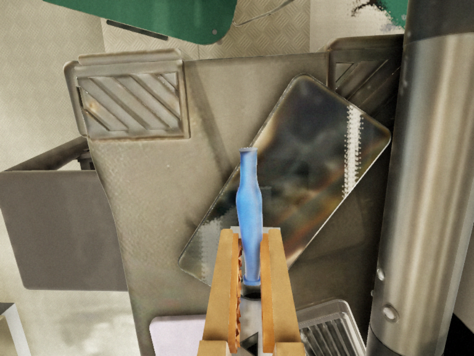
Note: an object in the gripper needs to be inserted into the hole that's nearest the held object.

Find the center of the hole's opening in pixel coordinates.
[252, 288]
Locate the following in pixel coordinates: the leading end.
[252, 284]
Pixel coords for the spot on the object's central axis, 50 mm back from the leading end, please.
[249, 230]
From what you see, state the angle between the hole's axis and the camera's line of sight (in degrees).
17°
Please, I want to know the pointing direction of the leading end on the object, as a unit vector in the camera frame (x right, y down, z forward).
[0.06, 0.67, 0.74]
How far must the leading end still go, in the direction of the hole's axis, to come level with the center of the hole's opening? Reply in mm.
0.4 mm
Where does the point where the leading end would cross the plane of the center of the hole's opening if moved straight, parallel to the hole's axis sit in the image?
[252, 284]
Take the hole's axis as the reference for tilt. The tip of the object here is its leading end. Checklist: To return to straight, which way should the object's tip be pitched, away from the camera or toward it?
The tip should be pitched 2° away from the camera.
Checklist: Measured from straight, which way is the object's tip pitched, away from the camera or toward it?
The tip is pitched 2° toward the camera.
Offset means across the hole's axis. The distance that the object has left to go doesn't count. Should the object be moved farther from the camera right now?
No
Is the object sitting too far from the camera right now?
Yes
